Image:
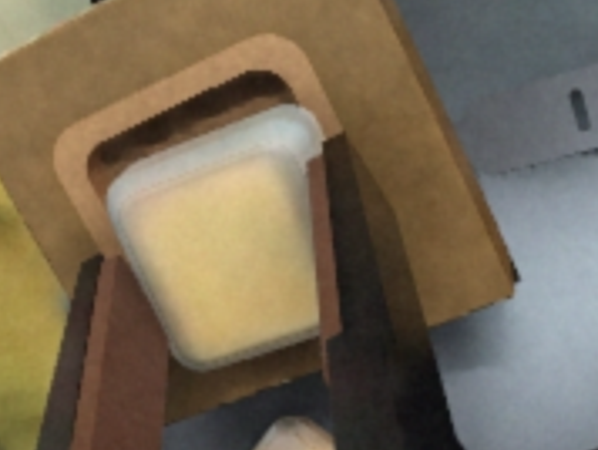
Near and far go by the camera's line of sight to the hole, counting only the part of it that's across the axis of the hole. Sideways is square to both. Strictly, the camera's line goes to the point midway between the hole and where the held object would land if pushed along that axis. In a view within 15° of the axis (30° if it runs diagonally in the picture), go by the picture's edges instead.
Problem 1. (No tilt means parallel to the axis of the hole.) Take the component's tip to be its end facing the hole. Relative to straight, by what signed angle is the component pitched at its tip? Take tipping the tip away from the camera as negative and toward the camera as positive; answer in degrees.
-4°
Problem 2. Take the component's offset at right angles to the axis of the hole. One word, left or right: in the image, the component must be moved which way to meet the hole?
left
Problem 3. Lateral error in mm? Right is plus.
5.0 mm
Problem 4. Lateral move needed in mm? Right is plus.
-5.0 mm
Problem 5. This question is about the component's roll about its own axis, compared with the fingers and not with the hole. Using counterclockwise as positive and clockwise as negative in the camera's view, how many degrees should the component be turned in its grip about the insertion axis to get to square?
+6°
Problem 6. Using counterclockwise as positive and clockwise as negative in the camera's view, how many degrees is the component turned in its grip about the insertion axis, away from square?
-6°
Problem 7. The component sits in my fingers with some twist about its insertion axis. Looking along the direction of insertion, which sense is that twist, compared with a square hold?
Clockwise
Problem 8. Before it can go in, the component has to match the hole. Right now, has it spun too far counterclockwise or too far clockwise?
clockwise
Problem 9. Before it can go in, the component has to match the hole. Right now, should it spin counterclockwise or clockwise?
counterclockwise
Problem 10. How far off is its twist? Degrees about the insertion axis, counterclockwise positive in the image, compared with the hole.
-4
